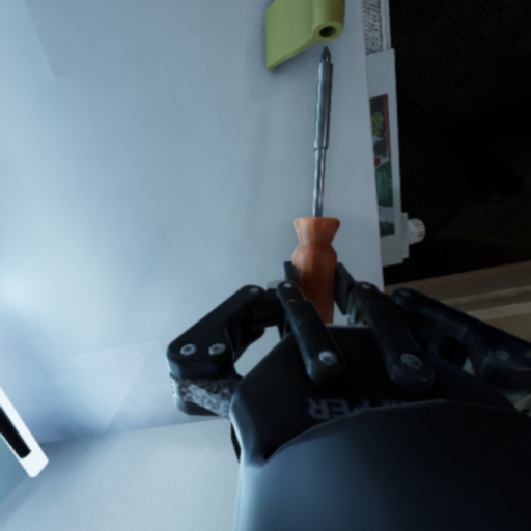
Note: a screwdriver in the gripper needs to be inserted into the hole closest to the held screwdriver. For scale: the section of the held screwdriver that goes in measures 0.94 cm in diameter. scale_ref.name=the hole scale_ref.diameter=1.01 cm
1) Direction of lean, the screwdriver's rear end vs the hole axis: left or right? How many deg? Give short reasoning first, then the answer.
Leading end at [326, 45]
50 mm back along its center line: [321, 135]
If it were straight, that would be at [321, 138]
The difference has a component of 0.5 px left
At about 1.58 px/mm, that's 0.5 / 1.58 = 0.3 mm
Its rear end leans asin(0.3 / 50) = 0° that way
Answer: 0 degrees
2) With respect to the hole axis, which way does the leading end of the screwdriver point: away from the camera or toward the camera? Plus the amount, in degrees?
Away, 7 degrees
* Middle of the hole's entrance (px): [327, 32]
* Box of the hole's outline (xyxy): [319, 26, 336, 37]
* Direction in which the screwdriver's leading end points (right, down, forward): [0.02, -0.99, -0.16]
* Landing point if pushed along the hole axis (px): [326, 32]
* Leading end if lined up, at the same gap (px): [327, 45]
